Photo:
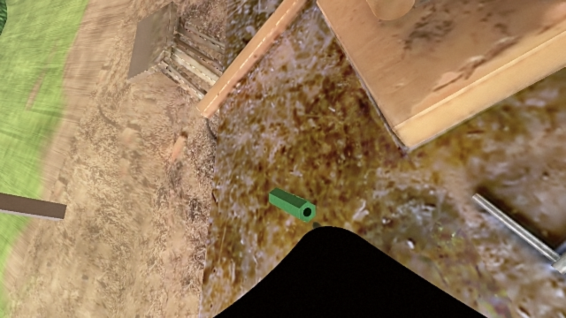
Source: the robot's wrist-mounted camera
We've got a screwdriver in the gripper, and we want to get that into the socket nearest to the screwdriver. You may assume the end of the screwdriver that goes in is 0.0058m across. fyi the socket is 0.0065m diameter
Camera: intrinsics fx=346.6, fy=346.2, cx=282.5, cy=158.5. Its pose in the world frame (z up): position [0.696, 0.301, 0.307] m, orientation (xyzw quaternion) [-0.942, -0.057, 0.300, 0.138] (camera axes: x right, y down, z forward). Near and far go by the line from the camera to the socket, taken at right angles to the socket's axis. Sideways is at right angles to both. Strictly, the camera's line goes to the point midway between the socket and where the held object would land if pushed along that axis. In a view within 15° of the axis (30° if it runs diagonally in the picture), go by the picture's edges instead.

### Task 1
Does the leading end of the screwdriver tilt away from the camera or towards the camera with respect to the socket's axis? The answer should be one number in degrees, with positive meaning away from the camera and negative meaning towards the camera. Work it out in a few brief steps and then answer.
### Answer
Leading end at (313, 222)
10 mm back along its center line: (317, 227)
If it were straight, that would be at (322, 227)
The difference has a component of 4.3 px towards the camera
At about 1.28 px/mm, that's 4.3 / 1.28 = 3.4 mm
Its tail end leans asin(3.4 / 10) = 20° that way, so its leading end points away from the camera
Answer: 20

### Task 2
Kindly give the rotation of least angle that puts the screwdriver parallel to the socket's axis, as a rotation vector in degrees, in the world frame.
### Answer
[3, 20, 6]

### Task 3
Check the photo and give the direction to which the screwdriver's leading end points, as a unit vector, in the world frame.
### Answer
[-0.67, 0.30, -0.68]

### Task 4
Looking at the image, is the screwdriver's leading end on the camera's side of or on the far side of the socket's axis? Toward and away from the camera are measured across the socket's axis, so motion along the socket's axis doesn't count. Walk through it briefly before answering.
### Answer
Leading end at (313, 222), socket at (307, 212)
Gap along the axis ≈ 7.1 mm
Pushed straight in, it lands at (308, 219)
Its miss has a component of 3.9 px away from the camera
Scale that way ≈ 1.23 px/mm
Offset = 3.9 / 1.23 = 3.2 mm
Answer: far side

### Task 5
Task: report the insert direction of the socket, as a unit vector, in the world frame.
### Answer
[-0.89, 0.24, -0.39]

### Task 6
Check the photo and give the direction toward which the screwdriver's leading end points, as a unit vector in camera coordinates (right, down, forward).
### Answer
[-0.11, -0.10, 0.99]

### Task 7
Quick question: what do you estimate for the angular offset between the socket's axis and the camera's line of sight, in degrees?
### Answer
36 deg

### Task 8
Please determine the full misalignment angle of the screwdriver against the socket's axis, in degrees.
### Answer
21 deg
